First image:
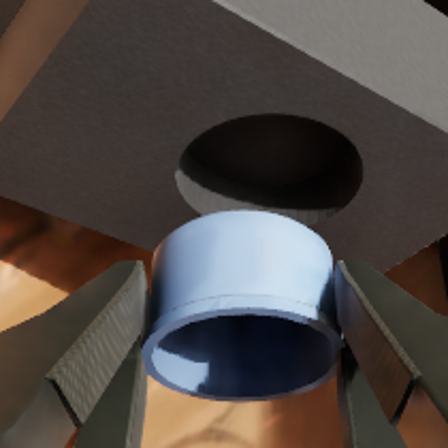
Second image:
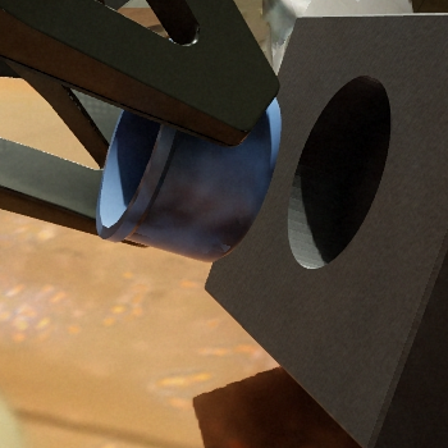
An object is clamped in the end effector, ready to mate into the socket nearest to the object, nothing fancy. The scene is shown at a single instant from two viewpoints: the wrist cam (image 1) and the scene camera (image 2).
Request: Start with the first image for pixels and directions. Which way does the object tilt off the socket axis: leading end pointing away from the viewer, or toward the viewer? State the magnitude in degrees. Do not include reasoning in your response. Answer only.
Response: 0°
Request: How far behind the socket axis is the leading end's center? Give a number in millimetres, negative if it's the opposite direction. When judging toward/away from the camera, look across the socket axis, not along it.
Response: 3
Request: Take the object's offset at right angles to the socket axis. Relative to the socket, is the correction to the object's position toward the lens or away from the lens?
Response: Toward the lens
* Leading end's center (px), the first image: (242, 257)
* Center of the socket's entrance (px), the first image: (269, 178)
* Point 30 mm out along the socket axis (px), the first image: (273, 320)
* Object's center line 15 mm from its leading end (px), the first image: (243, 332)
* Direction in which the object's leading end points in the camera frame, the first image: [-0.02, -0.79, 0.61]
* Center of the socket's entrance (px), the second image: (335, 171)
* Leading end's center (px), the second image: (242, 175)
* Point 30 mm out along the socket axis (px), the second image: (177, 116)
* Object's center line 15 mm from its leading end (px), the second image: (161, 147)
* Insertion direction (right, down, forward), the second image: [0.88, 0.27, 0.40]
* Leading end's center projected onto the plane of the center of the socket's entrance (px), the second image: (319, 201)
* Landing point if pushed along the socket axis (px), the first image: (242, 189)
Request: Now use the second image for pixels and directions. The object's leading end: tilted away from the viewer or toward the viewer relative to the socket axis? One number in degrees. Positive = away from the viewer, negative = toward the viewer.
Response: 0
